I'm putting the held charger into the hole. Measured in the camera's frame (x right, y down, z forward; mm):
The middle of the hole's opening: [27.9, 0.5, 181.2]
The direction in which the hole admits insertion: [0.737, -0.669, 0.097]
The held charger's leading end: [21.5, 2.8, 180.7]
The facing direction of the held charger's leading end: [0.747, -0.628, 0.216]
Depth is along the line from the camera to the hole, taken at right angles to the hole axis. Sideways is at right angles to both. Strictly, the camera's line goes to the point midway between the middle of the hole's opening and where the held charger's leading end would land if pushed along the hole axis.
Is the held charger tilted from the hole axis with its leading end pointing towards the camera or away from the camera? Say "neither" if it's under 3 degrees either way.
Away
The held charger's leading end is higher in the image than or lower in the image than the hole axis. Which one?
Higher
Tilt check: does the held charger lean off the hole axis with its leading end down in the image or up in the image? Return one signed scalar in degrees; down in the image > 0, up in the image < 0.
1
